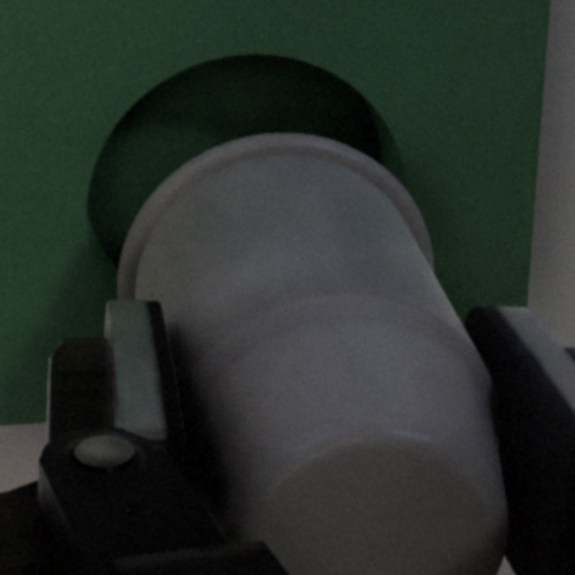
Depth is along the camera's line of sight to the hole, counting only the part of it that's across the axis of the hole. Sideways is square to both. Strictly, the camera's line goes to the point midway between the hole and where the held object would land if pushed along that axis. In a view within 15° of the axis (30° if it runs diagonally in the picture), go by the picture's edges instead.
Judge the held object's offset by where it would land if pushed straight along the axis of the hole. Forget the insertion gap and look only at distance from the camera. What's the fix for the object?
Move it toward the camera.

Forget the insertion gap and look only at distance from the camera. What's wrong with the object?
Too far from the camera.

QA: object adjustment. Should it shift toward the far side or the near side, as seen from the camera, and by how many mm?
Near side, 7 mm
